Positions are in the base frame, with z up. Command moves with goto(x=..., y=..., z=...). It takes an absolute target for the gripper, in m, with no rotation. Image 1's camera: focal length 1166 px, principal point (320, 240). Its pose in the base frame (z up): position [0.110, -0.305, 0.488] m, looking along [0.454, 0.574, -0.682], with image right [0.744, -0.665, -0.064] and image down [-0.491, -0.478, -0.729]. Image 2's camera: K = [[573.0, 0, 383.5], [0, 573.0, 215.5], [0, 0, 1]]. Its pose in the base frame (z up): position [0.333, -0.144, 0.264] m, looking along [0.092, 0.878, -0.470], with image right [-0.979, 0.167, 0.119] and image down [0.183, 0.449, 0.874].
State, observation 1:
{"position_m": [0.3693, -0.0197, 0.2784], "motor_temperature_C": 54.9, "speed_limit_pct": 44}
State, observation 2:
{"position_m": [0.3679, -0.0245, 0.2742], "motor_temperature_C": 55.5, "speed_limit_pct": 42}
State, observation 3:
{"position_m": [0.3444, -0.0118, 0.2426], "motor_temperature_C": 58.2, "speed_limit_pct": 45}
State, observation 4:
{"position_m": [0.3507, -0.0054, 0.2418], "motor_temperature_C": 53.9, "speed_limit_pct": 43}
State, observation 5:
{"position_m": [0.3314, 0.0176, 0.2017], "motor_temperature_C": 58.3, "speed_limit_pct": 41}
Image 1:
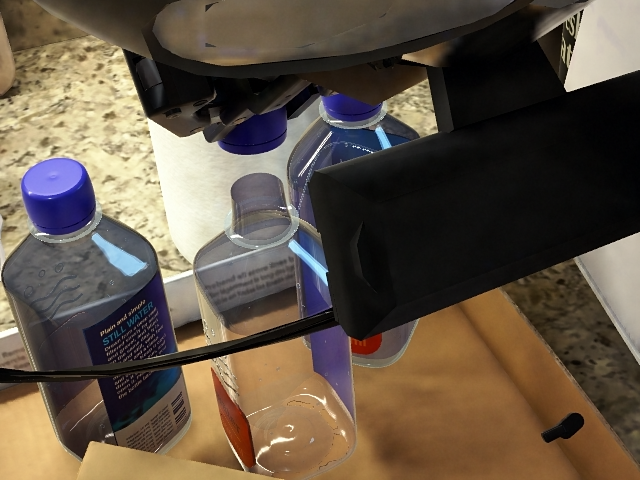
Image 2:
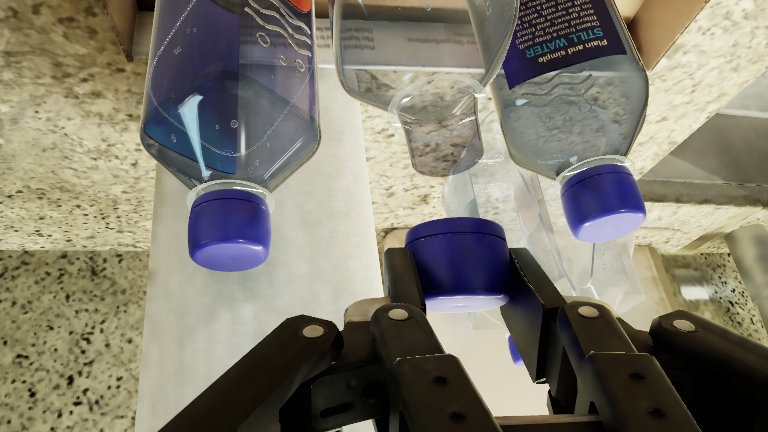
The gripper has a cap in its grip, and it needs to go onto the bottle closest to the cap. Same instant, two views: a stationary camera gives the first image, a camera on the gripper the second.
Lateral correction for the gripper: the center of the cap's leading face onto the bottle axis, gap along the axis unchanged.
goto(x=0.3290, y=0.0153, z=0.2017)
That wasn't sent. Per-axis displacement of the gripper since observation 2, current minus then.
[-0.0365, 0.0421, -0.0725]
